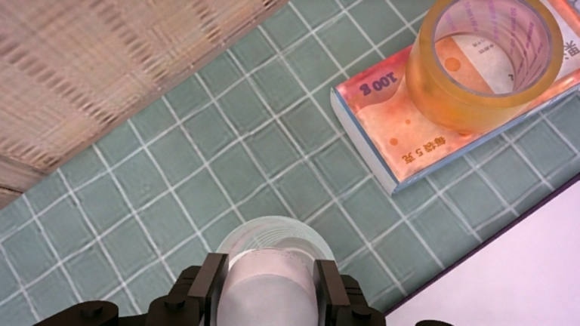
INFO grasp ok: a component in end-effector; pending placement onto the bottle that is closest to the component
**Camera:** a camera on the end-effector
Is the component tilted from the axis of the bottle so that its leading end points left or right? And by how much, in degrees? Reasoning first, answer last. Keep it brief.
Leading end at (269, 289)
20 mm back along its center line: (267, 319)
If it were straight, that would be at (262, 291)
The difference has a component of 5.0 px right
At about 3.31 px/mm, that's 5.0 / 3.31 = 1.5 mm
Its tail end leans asin(1.5 / 20) = 4° that way, so its leading end points left
=> 4 degrees left
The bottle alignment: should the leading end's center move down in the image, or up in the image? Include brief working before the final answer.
Leading end at (269, 289), bottle at (256, 285)
Gap along the axis ≈ 7.0 mm
Pushed straight on, it lands at (271, 288)
Its miss has a component of 2.8 px down in the image
Scale that way ≈ 2.87 px/mm
Offset = 2.8 / 2.87 = 1.0 mm
=> Up
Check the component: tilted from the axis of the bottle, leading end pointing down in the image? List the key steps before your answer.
Leading end at (269, 289)
20 mm back along its center line: (267, 319)
If it were straight, that would be at (262, 291)
The difference has a component of 28.2 px down in the image
At about 3.48 px/mm, that's 28.2 / 3.48 = 8.1 mm
Its tail end leans asin(8.1 / 20) = 24° that way, so its leading end points up in the image
=> No
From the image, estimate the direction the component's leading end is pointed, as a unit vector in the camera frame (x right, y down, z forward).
[-0.02, -0.18, 0.98]
